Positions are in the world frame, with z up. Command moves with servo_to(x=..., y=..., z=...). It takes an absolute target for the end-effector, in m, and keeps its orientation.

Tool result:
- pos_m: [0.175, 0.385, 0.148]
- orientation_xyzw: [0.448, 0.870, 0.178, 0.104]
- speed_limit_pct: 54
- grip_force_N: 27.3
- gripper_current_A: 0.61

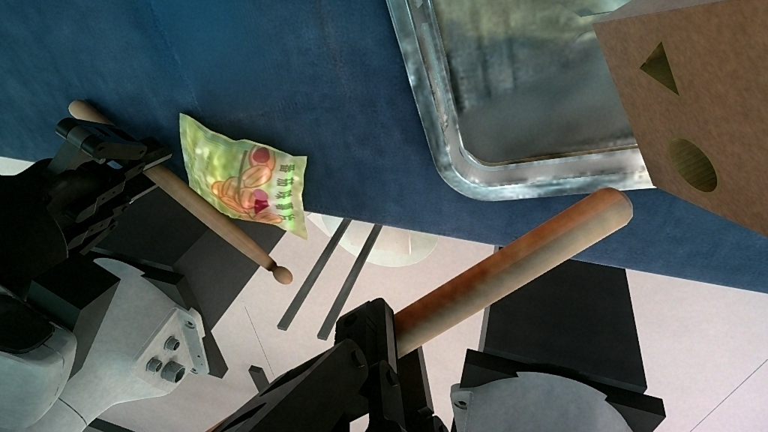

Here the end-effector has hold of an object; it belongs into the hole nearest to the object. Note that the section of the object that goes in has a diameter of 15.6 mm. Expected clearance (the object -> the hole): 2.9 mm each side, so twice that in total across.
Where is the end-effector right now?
[0.175, 0.385, 0.148]
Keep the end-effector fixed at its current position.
servo_to(x=0.175, y=0.385, z=0.148)
